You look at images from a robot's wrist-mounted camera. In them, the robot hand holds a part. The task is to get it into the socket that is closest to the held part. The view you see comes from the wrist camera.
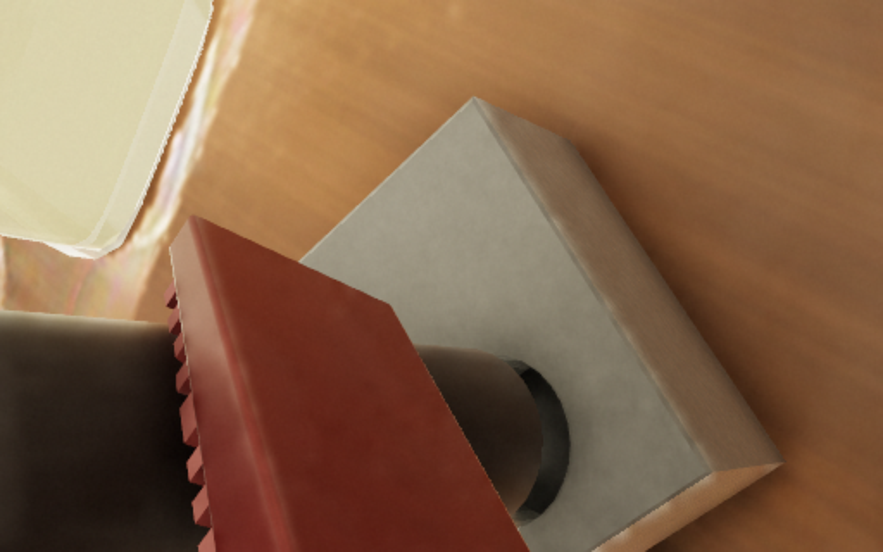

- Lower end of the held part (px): (467, 438)
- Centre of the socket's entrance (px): (491, 442)
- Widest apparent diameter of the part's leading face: 182 px
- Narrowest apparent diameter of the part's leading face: 152 px
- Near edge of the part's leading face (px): (548, 434)
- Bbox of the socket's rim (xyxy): [421, 355, 569, 531]
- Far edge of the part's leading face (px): (394, 442)
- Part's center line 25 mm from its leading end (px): (345, 445)
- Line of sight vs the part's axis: 32°
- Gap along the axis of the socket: 9.3 mm

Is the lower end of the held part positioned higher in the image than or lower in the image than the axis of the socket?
Higher

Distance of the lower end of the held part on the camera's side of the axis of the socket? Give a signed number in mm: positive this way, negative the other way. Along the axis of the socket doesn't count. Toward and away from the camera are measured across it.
+2.2

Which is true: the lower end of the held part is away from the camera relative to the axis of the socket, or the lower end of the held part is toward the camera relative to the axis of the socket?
Toward

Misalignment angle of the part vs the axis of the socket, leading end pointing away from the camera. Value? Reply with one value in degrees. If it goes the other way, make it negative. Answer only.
+1
